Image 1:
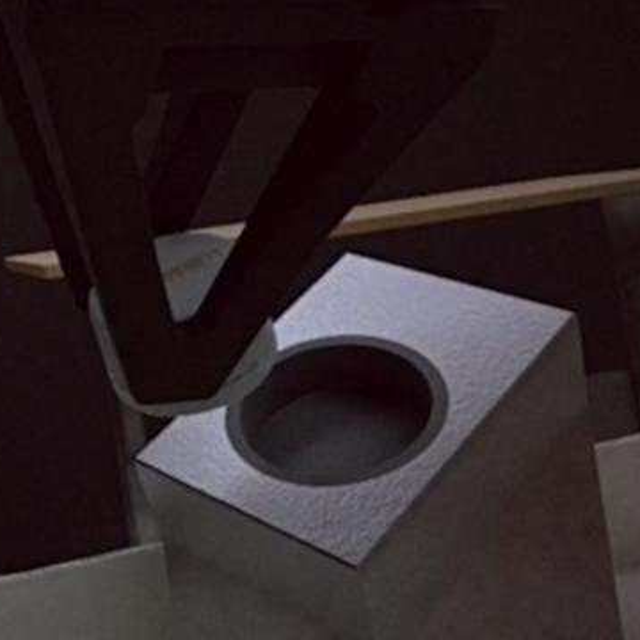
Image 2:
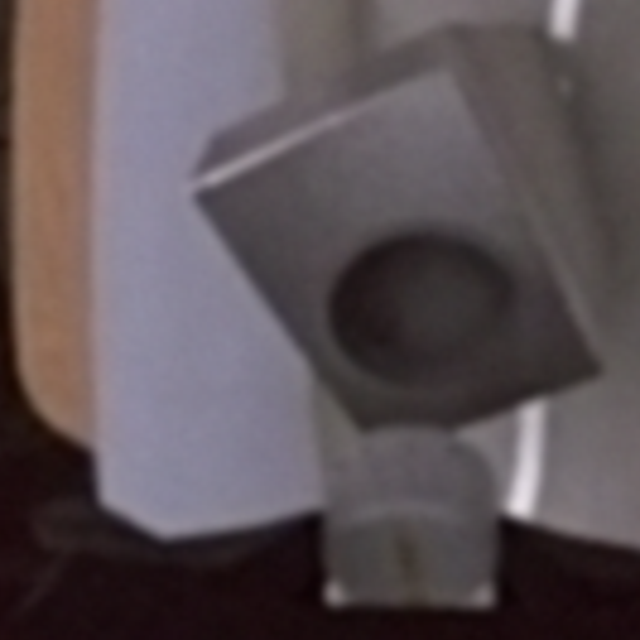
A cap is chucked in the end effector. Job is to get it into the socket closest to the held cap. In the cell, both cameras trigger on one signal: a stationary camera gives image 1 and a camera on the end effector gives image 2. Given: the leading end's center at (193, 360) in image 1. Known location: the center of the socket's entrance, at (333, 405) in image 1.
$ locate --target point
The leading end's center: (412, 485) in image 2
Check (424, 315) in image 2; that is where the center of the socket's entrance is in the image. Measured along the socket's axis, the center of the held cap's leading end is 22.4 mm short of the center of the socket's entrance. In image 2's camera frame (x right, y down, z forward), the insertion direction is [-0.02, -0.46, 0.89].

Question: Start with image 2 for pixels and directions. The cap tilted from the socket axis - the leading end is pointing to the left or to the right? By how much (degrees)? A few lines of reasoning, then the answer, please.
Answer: Leading end at (412, 485)
10 mm back along its center line: (411, 526)
If it were straight, that would be at (412, 525)
The difference has a component of 1.4 px to the left
At about 5.7 px/mm, that's 1.4 / 5.7 = 0.2 mm
Its tail end leans asin(0.2 / 10) = 1° that way, so its leading end points to the right
Answer: right, 1°

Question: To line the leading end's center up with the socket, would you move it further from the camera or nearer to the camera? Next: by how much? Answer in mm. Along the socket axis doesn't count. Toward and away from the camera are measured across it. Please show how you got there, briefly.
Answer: Image 2: leading end at (412, 485), socket at (424, 315)
Image 1: leading end at (193, 360), socket at (333, 405)
Let g be the gap along the axis, d the offset away from image 2's camera, and s the offset to the right in image 2
s ≈ -2.4 mm
In image 2 it looks 31.5 mm out along the axis: 0.59 g + 0.81 d + 0.01 s = 31.5
In image 1 it looks 13.0 mm out along the axis: 0.74 g - 0.22 d - 0.63 s = 13.0
Solving: g = 22.3 mm, d = 22.7 mm
Answer: nearer, 22.7 mm

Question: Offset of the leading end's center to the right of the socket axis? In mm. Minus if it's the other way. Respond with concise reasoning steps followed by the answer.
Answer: Leading end at (412, 485), socket at (424, 315)
Gap along the axis ≈ 22.4 mm
Pushed straight in, it lands at (412, 405)
Its miss has a component of 12.4 px to the left
Scale that way ≈ 5.11 px/mm
Offset = 12.4 / 5.11 = 2.4 mm
Answer: -2.4
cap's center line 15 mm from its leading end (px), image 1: (172, 296)
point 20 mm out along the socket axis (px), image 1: (312, 326)
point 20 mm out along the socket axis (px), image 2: (425, 384)
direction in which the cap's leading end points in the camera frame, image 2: [0.00, -0.46, 0.89]
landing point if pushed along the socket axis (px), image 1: (221, 447)

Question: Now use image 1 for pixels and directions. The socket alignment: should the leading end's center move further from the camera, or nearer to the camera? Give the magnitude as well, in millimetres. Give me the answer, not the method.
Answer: further, 4.0 mm

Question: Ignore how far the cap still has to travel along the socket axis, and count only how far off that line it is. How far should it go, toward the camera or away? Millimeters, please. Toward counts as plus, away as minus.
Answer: -4.0 mm
